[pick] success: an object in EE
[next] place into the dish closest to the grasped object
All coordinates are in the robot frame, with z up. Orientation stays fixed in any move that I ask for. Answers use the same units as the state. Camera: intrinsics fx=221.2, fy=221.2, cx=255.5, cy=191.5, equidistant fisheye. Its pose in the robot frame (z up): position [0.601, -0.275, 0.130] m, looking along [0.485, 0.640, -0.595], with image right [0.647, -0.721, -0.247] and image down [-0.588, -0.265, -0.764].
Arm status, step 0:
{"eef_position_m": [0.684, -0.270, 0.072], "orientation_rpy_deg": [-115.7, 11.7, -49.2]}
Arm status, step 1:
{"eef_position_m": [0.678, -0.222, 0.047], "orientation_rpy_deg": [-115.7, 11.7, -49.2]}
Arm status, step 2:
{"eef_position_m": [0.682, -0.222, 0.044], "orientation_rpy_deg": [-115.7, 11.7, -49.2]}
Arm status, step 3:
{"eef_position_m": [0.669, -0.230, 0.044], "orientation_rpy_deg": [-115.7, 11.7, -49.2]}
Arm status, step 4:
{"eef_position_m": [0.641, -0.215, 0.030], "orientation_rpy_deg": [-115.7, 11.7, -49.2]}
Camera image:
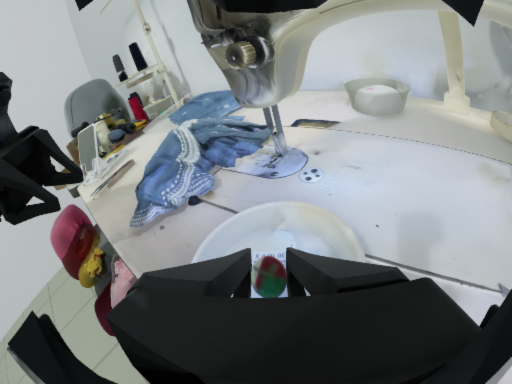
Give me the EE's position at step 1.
[0.678, -0.222, 0.047]
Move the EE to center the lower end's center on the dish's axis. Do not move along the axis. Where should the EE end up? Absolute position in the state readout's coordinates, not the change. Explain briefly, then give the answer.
Now at [0.641, -0.215, 0.030]
Move by [0.010, 0.008, 0.000]
x: 0.641 + 0.010 = 0.651
y: -0.215 + 0.008 = -0.207
z: 0.030 + 0.000 = 0.030
=> [0.651, -0.207, 0.030]
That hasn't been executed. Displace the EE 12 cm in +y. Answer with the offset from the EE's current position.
[0.000, 0.120, 0.000]
